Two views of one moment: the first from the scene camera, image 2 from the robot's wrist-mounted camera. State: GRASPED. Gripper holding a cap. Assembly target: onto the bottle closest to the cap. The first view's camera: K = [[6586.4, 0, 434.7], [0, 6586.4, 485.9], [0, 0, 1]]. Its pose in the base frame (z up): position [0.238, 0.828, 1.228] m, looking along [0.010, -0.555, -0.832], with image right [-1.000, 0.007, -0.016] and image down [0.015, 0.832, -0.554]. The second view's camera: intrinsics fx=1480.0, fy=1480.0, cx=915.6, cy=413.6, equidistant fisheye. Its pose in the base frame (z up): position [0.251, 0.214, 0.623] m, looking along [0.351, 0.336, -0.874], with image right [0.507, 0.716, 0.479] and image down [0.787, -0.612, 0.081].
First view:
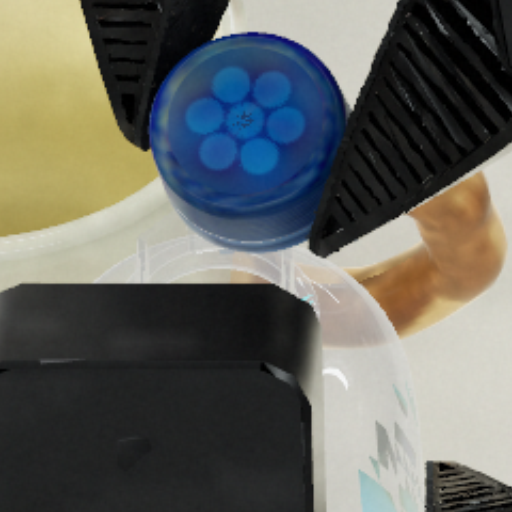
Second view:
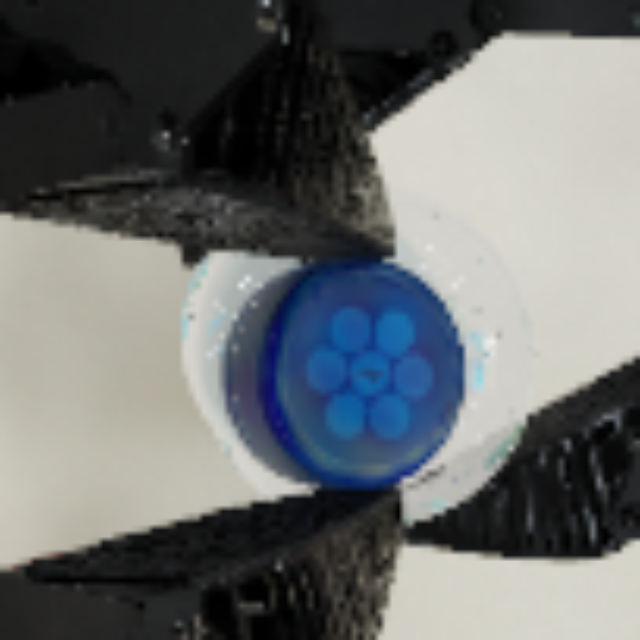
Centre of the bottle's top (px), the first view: (212, 264)
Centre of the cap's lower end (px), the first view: (262, 159)
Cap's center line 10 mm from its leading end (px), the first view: (252, 136)
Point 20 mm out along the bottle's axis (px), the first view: (207, 188)
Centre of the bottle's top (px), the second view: (400, 370)
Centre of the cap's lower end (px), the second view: (323, 375)
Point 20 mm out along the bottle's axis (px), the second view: (422, 378)
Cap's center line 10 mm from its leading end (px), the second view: (350, 374)
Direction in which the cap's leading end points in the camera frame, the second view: [-0.71, -0.01, 0.71]
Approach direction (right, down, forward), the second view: [-0.48, -0.08, 0.87]
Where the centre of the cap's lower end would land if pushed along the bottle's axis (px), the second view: (314, 370)
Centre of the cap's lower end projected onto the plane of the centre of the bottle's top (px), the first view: (265, 209)
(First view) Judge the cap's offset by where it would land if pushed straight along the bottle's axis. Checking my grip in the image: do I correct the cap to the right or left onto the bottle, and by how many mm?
Left, 8.7 mm
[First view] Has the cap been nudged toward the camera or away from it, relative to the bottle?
Away from it
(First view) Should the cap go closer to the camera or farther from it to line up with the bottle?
Closer
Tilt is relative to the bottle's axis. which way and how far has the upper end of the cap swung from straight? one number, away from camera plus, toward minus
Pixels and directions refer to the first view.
-14.8°
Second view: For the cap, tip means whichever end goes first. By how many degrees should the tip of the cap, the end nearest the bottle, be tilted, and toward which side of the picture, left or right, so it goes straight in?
16.4° to the right
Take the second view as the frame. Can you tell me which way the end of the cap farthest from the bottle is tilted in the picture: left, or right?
Right
